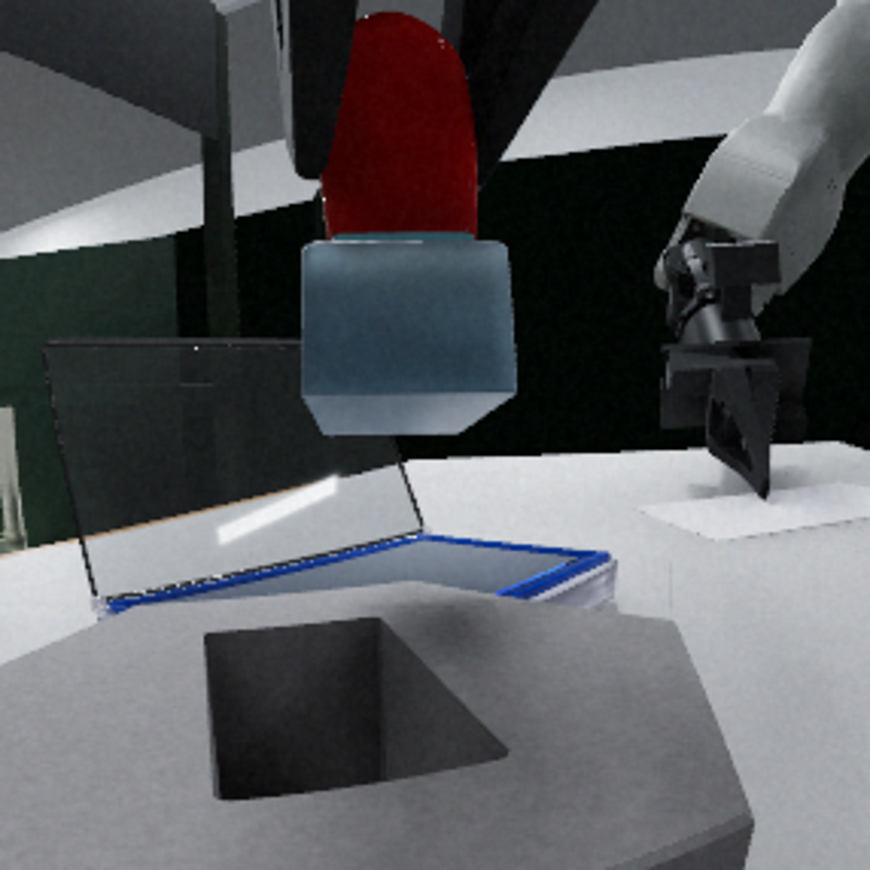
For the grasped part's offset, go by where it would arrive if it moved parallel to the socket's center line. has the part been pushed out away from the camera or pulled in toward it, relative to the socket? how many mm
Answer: pushed out away from the camera, 21.4 mm
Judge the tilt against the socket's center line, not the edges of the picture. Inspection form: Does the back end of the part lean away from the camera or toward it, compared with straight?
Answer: The back end leans 8° away from the camera.
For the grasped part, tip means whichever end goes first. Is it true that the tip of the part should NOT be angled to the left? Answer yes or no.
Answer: yes
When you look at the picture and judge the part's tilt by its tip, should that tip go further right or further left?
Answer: The tip should go further right.
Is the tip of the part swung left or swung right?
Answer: It's swung left.
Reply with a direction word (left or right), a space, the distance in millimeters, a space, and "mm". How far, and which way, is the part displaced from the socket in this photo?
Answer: right 11.4 mm
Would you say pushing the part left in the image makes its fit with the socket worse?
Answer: No
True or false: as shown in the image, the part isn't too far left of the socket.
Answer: True
